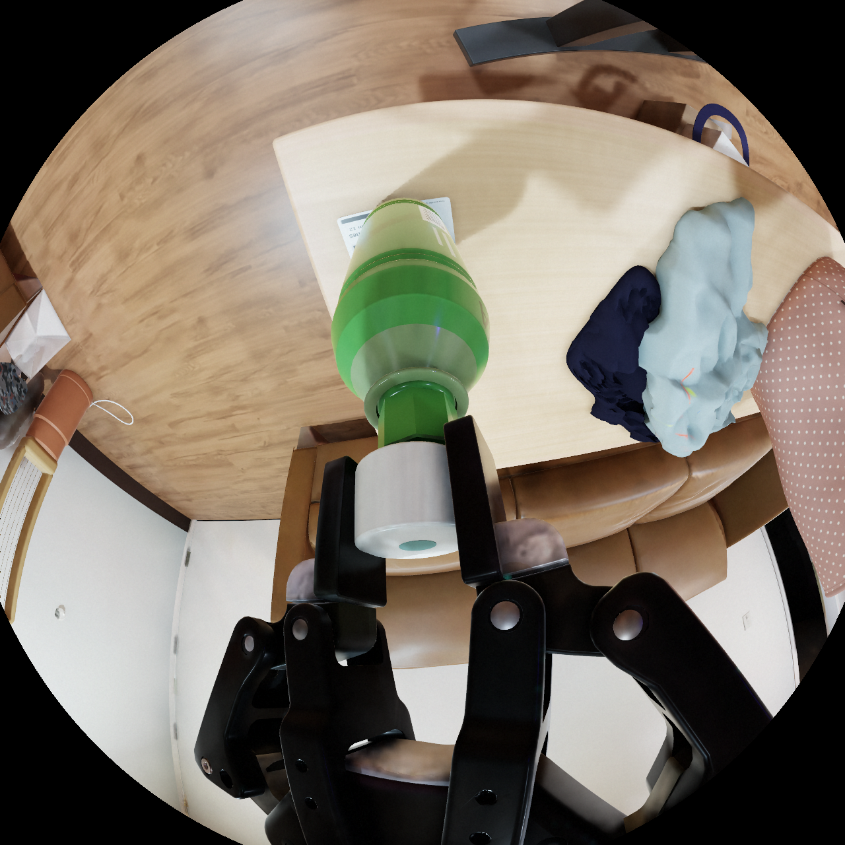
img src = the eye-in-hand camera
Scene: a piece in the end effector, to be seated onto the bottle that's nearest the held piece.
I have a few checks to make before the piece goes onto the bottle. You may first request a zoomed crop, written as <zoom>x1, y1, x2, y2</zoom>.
<zoom>300, 370, 500, 570</zoom>
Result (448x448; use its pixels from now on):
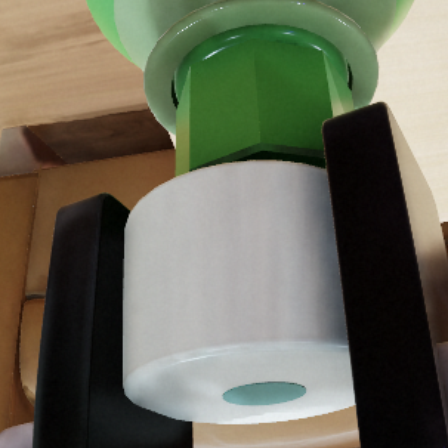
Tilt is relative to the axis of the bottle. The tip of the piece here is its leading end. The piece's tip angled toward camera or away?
toward
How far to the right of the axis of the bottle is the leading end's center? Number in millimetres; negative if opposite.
-2.8
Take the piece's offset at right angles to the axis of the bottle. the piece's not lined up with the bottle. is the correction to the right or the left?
to the right
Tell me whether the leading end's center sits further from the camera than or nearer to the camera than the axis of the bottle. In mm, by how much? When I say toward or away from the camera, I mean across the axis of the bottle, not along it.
Nearer, 2.2 mm
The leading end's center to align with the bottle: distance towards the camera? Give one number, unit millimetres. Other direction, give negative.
-2.2
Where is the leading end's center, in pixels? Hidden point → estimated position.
[250, 227]
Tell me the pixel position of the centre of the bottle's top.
[271, 201]
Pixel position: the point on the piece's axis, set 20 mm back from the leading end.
[264, 388]
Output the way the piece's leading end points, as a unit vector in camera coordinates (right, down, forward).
[-0.09, -0.79, 0.61]
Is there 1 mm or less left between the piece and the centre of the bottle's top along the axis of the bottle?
No
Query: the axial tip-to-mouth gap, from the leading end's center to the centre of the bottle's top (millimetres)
5.0 mm
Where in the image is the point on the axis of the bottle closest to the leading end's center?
[274, 235]
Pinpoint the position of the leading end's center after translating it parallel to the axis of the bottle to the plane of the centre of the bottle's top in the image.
[248, 192]
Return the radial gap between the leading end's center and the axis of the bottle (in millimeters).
3.5 mm
